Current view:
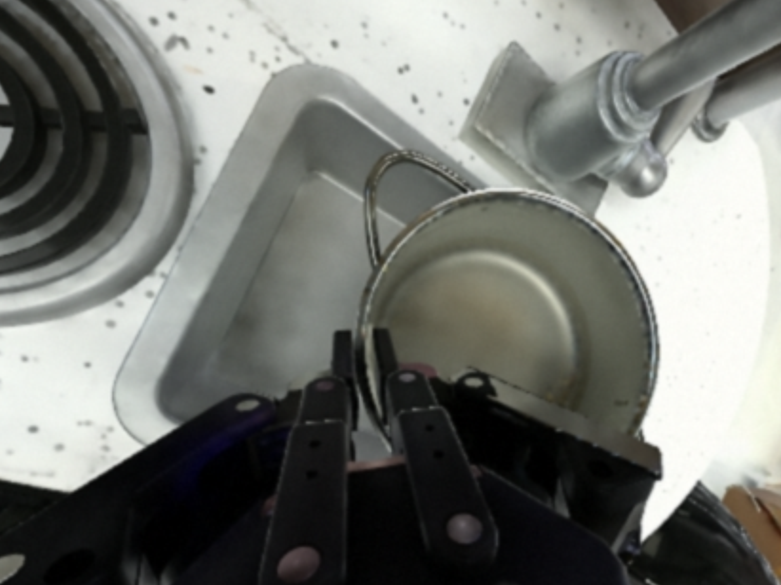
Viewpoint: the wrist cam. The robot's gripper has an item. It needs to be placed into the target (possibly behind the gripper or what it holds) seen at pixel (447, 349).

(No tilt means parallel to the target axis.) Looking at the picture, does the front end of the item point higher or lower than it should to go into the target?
lower
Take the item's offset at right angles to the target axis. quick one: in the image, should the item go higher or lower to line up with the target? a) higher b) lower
b
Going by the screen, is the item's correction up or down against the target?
The correction is down on the screen.
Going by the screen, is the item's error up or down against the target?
The error is up on the screen.
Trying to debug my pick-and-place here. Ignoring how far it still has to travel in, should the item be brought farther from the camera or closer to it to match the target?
Closer
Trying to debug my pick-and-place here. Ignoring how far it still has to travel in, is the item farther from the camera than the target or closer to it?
Farther
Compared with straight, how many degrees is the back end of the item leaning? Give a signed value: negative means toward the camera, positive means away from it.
-13°
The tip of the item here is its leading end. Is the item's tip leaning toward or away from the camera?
It's leaning away from the camera.
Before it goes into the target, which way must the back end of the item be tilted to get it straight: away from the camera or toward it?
The back end must be tilted 13° away from the camera.
